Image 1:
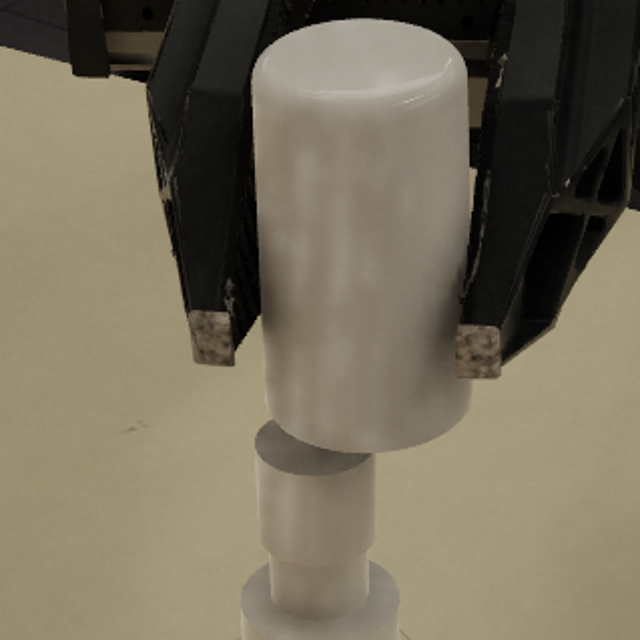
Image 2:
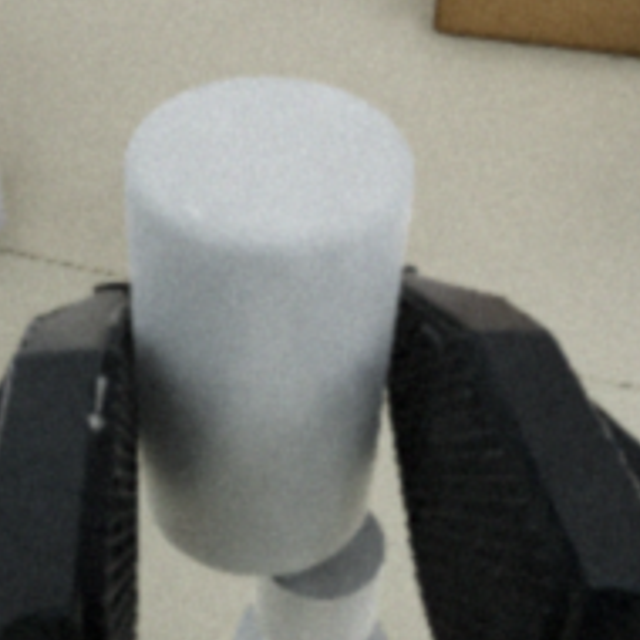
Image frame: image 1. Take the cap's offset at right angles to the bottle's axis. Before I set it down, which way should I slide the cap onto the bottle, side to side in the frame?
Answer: Left
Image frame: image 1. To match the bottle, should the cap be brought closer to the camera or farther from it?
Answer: Farther
